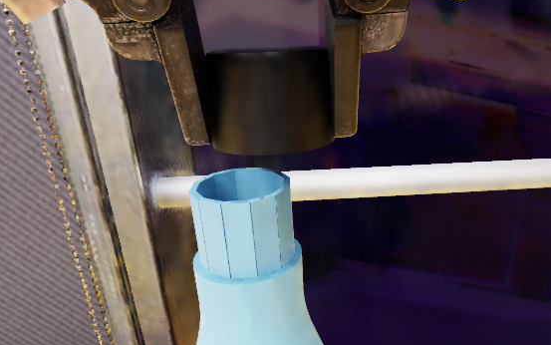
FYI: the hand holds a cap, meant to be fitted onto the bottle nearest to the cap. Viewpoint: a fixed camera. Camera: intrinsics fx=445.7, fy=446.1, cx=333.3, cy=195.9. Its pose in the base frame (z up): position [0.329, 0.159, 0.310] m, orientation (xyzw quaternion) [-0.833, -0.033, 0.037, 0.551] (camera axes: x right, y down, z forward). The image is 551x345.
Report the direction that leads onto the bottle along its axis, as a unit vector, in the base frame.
[0.00, 0.00, -1.00]
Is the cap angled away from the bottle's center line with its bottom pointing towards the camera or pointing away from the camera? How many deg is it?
Towards, 4 degrees
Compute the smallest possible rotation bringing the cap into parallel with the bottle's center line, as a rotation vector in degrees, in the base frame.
[4, 1, 0]
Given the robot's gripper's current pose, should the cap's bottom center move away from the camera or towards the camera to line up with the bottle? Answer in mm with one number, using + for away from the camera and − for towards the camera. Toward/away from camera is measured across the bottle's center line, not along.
0
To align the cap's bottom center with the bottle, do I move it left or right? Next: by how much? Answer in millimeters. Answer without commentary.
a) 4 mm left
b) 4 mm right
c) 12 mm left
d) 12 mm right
c
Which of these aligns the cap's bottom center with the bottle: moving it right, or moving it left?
Left
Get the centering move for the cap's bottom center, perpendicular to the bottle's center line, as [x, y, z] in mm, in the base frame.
[-11.4, -3.5, 0.0]
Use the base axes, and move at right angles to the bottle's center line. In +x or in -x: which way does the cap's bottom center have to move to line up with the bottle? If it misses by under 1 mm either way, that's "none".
-x
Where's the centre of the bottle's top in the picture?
[240, 183]
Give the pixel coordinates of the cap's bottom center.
[275, 141]
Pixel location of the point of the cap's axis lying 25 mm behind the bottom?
[267, 57]
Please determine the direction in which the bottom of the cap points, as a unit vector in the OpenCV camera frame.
[0.04, 0.95, 0.32]
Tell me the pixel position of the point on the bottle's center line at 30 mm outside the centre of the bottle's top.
[230, 88]
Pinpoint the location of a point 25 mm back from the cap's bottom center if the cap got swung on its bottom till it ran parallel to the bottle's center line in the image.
[268, 58]
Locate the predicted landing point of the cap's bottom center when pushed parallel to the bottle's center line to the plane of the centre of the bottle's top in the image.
[278, 180]
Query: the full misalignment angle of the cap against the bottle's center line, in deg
4 degrees
